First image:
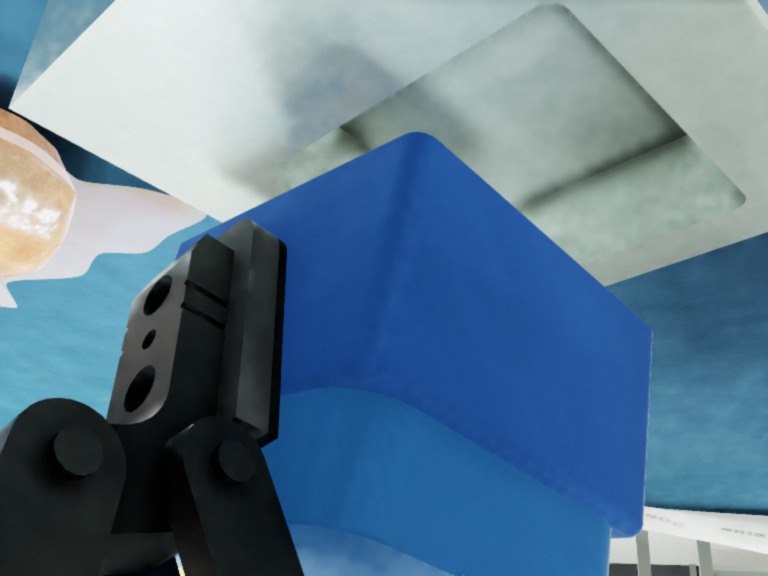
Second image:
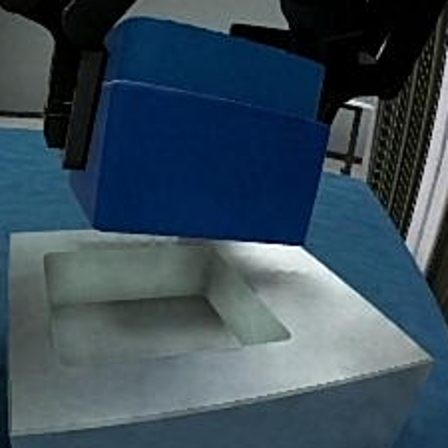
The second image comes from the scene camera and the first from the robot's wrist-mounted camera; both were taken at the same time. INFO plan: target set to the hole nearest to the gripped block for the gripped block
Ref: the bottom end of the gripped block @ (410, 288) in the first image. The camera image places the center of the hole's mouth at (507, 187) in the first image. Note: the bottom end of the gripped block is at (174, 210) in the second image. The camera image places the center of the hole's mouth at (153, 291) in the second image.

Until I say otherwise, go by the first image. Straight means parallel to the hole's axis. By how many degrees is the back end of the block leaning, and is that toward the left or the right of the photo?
8°, toward the left.
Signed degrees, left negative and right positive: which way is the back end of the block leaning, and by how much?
-8°
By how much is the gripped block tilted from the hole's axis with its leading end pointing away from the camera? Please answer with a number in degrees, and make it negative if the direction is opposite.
1
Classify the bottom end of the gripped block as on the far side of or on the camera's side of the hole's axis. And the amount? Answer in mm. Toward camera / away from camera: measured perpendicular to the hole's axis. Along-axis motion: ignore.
Far side, 2.2 mm
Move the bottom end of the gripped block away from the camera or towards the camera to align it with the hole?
Towards
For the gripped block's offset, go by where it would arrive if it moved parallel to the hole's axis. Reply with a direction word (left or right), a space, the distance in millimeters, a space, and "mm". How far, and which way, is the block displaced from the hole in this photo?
left 17.9 mm
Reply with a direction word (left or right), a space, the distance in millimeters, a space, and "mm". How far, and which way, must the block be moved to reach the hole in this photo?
right 17.9 mm
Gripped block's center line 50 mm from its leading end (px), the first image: (350, 561)
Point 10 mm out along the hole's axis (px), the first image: (507, 231)
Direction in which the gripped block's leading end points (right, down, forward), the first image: [0.20, -0.85, 0.49]
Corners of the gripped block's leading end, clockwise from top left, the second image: (67, 183), (221, 198), (308, 247), (94, 232)
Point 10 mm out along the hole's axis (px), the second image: (155, 262)
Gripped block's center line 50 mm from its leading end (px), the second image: (200, 61)
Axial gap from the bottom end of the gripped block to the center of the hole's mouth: 21.7 mm
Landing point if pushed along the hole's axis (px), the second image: (168, 268)
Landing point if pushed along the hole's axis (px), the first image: (415, 192)
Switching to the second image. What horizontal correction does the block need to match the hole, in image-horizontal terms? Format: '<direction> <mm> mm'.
left 4.6 mm
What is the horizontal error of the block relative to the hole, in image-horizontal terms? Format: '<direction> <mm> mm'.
right 4.6 mm
